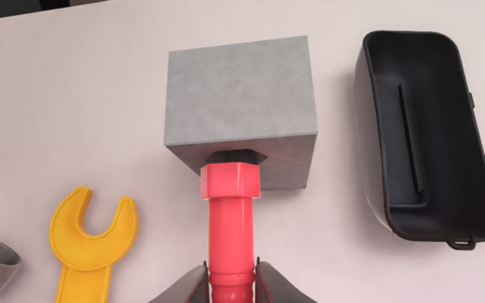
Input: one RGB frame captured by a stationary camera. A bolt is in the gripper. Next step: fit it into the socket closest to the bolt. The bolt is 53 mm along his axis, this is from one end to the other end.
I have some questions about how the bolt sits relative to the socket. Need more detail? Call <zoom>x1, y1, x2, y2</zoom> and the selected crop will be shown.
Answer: <zoom>110, 73, 340, 303</zoom>
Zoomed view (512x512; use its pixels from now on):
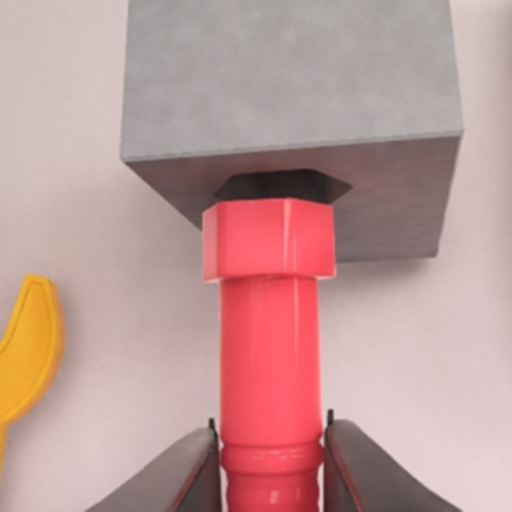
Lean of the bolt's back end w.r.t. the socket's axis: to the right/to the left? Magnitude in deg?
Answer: 0°
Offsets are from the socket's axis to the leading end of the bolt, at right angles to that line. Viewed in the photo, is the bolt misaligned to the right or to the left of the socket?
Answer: Left
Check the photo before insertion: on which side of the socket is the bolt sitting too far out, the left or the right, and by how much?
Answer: The left, 2.6 mm
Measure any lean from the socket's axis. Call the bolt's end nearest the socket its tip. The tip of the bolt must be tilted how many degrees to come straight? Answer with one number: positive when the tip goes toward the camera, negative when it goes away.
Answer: -7°
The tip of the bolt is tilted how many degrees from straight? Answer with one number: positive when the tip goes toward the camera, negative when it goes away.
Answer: +7°
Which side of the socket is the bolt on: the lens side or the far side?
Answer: the lens side
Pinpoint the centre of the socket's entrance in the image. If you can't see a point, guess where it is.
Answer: (282, 191)
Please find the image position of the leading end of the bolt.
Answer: (267, 209)
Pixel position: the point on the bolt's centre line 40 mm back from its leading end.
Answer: (272, 481)
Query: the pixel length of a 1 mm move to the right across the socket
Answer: 6.2
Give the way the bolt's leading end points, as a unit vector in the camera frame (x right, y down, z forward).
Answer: [-0.03, -0.98, 0.21]
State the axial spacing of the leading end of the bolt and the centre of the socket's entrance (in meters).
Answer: 0.0034 m
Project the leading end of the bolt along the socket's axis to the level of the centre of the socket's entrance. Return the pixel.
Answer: (266, 188)
